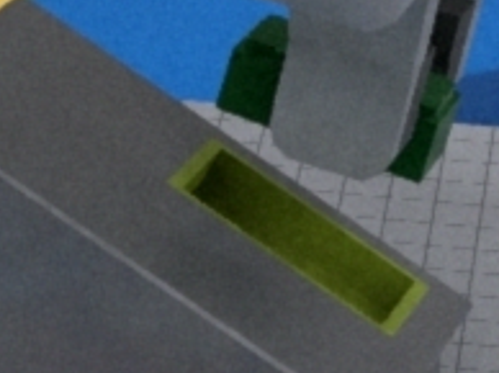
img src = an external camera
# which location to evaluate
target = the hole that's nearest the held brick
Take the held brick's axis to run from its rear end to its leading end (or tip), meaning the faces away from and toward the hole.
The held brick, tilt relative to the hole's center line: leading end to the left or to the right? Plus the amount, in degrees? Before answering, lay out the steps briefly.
Leading end at (330, 129)
10 mm back along its center line: (349, 68)
If it were straight, that would be at (364, 76)
The difference has a component of 17.4 px to the left
At about 6.93 px/mm, that's 17.4 / 6.93 = 2.5 mm
Its rear end leans asin(2.5 / 10) = 14° that way, so its leading end points to the right
Answer: 14 degrees right
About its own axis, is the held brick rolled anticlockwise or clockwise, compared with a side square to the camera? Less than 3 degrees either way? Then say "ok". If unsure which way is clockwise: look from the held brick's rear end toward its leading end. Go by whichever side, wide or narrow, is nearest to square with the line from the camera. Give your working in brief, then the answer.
Across its leading end, its midline runs from (229, 92) to (431, 167)
Square to the camera, that would run from (225, 97) to (434, 162)
So it's rolled about 9° clockwise
Answer: clockwise
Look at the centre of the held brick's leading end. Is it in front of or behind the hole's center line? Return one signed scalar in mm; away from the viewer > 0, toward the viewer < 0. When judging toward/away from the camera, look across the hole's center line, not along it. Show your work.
Leading end at (330, 129), hole at (300, 235)
Gap along the axis ≈ 17.5 mm
Pushed straight in, it lands at (271, 221)
Its miss has a component of 4.0 px toward the viewer
Scale that way ≈ 2.89 px/mm
Offset = 4.0 / 2.89 = 1.4 mm
Answer: -1.4
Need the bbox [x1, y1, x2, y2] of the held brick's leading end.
[213, 76, 444, 184]
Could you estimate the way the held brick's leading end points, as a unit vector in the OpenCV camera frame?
[-0.27, 0.87, 0.40]
